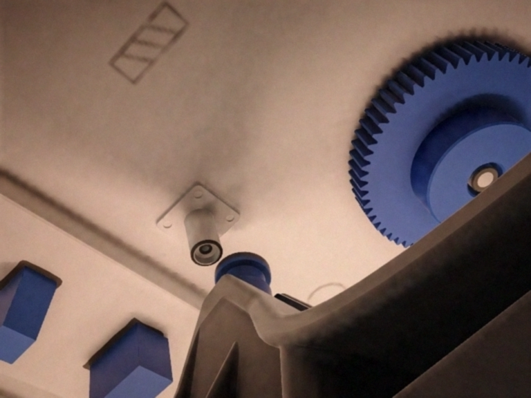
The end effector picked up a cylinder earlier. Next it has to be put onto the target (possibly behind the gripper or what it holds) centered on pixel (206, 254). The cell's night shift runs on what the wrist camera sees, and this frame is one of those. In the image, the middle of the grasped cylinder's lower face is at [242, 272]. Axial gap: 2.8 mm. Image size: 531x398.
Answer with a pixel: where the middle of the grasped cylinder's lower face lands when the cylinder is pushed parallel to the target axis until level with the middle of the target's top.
[240, 266]
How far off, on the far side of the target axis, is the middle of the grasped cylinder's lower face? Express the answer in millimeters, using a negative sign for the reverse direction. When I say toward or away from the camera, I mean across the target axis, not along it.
7.0
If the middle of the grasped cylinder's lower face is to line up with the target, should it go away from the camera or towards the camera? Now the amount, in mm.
7.0 mm towards
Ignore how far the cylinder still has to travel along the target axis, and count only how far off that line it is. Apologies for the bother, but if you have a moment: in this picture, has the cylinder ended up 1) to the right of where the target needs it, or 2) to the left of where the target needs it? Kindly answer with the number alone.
1
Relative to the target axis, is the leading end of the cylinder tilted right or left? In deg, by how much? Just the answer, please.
7° right
